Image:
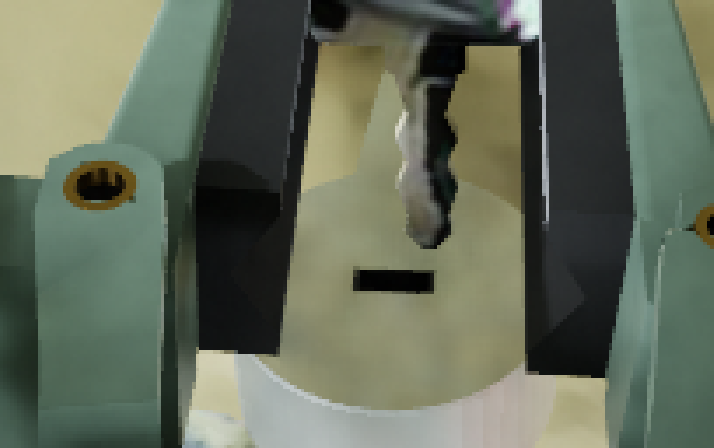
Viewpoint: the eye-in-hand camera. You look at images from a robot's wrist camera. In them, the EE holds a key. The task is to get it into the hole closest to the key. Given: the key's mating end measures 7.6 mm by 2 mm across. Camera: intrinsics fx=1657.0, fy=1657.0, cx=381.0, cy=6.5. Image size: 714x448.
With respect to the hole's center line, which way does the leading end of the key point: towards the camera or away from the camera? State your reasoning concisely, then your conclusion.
Leading end at (429, 243)
30 mm back along its center line: (425, 65)
If it were straight, that would be at (427, 60)
The difference has a component of 5.0 px towards the camera
At about 5.32 px/mm, that's 5.0 / 5.32 = 0.9 mm
Its rear end leans asin(0.9 / 30) = 2° that way, so its leading end points away from the camera
Final answer: Away
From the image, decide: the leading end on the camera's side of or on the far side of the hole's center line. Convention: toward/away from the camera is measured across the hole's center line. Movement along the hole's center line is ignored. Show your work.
Leading end at (429, 243), hole at (394, 280)
Gap along the axis ≈ 4.3 mm
Pushed straight in, it lands at (429, 266)
Its miss has a component of 13.5 px away from the camera
Scale that way ≈ 5.61 px/mm
Offset = 13.5 / 5.61 = 2.4 mm
Final answer: Far side
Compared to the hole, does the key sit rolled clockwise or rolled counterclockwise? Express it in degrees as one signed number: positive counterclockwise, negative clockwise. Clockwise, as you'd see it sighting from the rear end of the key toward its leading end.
1
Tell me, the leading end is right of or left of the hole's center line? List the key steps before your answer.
Leading end at (429, 243), hole at (394, 280)
Gap along the axis ≈ 4.3 mm
Pushed straight in, it lands at (429, 266)
Its miss has a component of 35.8 px right
Scale that way ≈ 7.73 px/mm
Offset = 35.8 / 7.73 = 4.6 mm
Final answer: Right
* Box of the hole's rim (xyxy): [357, 269, 430, 291]
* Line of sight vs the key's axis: 43°
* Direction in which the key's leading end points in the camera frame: [0.03, 0.78, 0.62]
